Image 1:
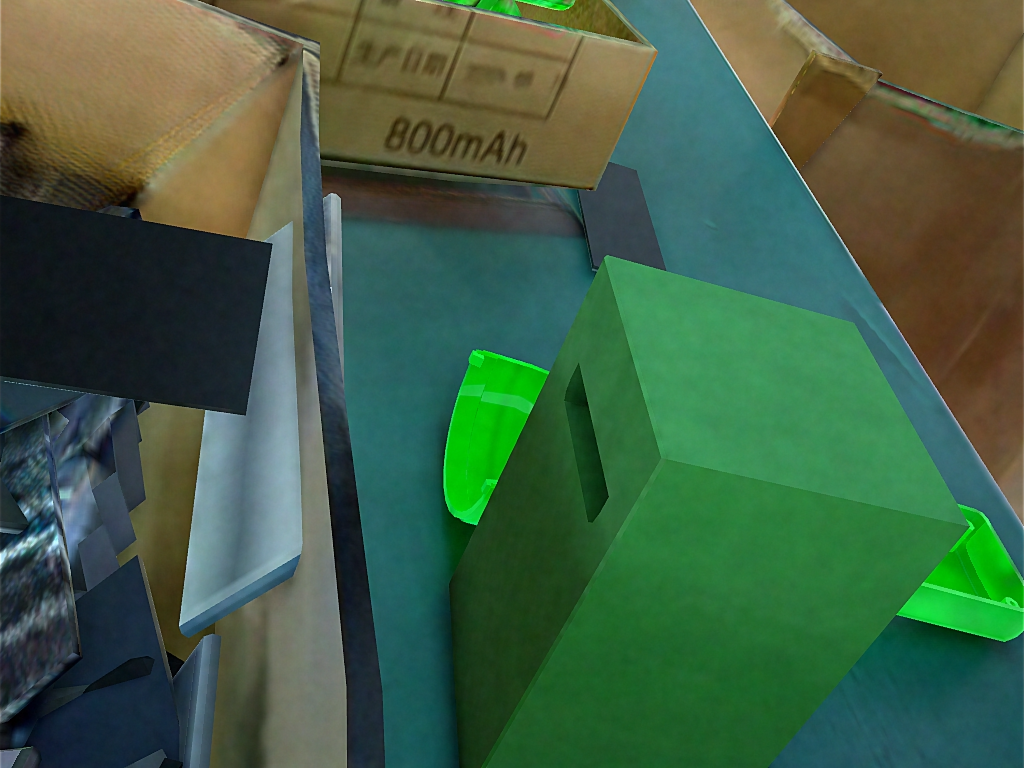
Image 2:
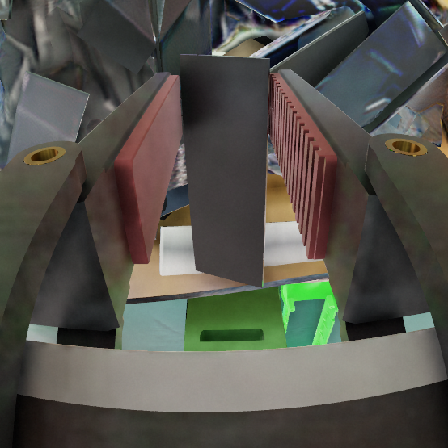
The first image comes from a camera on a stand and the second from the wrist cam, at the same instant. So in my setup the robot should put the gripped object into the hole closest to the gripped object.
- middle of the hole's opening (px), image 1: [584, 441]
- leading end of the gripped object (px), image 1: [259, 328]
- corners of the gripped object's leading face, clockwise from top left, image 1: [272, 243], [246, 411], [245, 420], [271, 253]
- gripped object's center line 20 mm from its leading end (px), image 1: [127, 307]
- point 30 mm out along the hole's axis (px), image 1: [420, 405]
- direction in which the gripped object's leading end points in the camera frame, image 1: [0.96, 0.15, 0.23]
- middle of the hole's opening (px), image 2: [232, 335]
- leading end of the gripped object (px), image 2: [229, 277]
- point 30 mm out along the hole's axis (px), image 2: [230, 303]
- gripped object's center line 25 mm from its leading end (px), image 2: [227, 231]
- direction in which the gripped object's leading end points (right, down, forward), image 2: [0.00, 0.89, 0.45]
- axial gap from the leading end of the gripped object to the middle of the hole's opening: 59 mm
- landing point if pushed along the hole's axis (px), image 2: [232, 347]
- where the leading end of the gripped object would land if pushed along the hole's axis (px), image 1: [601, 408]
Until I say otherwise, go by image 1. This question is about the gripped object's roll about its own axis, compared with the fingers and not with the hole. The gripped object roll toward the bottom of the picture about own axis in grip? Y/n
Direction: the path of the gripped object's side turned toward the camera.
yes
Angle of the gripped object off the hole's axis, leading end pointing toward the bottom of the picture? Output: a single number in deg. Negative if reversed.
-4
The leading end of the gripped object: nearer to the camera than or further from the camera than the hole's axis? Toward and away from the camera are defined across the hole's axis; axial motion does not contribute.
nearer
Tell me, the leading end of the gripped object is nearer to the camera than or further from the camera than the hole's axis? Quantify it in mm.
5 mm nearer
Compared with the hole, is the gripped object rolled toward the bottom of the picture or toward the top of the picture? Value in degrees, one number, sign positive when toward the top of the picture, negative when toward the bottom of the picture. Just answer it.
-23
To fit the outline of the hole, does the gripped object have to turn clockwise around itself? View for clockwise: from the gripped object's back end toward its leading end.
no
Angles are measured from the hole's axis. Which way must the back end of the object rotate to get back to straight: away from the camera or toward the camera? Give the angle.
Toward the camera, 3°
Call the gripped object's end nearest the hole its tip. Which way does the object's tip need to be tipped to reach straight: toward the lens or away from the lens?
Away from the lens, by 3°.
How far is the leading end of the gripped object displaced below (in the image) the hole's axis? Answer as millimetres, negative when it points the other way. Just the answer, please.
-6
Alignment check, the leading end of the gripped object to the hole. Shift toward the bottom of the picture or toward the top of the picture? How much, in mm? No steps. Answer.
6 mm down
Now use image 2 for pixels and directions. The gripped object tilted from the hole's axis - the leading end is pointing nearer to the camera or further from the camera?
nearer
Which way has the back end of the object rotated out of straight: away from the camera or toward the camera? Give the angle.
Away from the camera, 5°
